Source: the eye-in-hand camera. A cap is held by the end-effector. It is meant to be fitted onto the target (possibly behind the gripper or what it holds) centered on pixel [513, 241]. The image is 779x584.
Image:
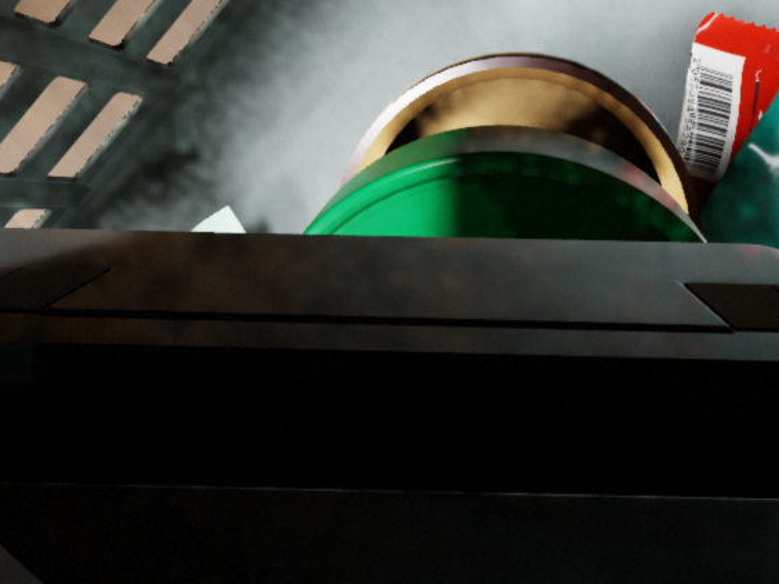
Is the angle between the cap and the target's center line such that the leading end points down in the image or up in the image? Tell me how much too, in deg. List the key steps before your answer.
Leading end at [499, 347]
10 mm back along its center line: [498, 375]
If it were straight, that would be at [498, 363]
The difference has a component of 12.7 px down in the image
At about 7.18 px/mm, that's 12.7 / 7.18 = 1.8 mm
Its tail end leans asin(1.8 / 10) = 10° that way, so its leading end points up in the image
Answer: Up, 10°

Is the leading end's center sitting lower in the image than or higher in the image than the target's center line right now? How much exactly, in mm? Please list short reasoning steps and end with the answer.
Leading end at [499, 347], target at [513, 241]
Gap along the axis ≈ 9.6 mm
Pushed straight on, it lands at [501, 334]
Its miss has a component of 92.8 px down in the image
Scale that way ≈ 6.2 px/mm
Offset = 92.8 / 6.2 = 15.0 mm
Answer: Lower, 15.0 mm
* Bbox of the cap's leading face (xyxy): [280, 125, 729, 545]
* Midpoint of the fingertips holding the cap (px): [500, 359]
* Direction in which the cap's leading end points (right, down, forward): [0.09, -0.21, 0.97]
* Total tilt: 10°
